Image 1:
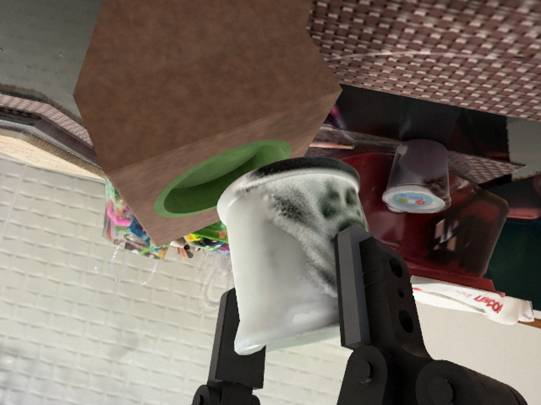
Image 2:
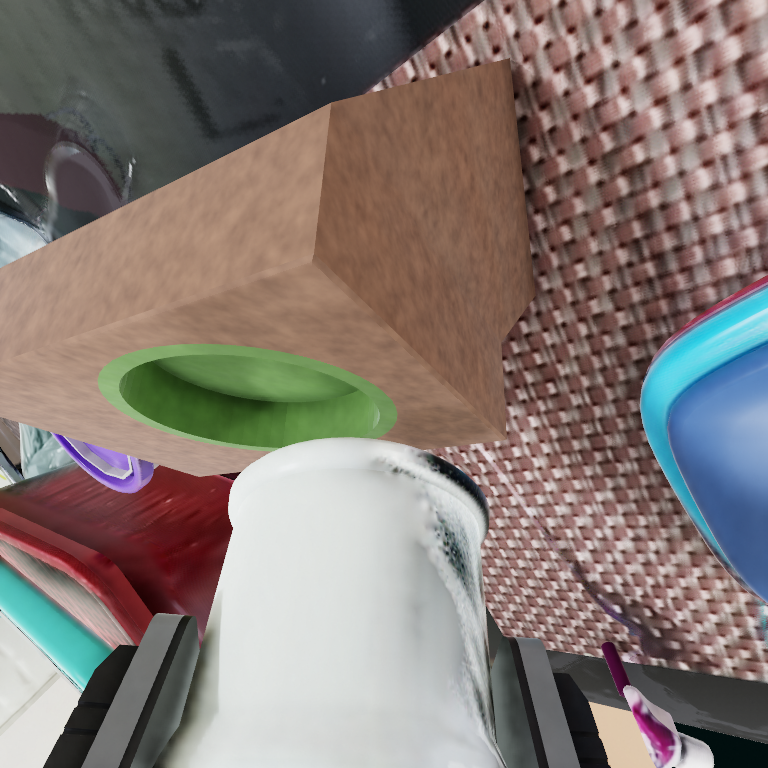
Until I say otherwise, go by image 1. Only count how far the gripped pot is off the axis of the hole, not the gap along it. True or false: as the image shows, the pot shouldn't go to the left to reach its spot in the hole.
False
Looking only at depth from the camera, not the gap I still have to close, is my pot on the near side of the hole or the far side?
It's on the near side.
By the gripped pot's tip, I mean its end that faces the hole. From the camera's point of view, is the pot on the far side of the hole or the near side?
The near side
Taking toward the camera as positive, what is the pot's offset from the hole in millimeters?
18.0 mm
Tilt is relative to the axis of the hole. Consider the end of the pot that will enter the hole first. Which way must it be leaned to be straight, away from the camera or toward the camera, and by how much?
Toward the camera, 13°
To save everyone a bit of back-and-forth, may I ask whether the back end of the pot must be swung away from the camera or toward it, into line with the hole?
Away
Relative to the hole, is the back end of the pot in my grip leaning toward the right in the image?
No
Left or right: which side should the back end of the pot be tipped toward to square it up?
Right
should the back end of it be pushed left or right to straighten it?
right
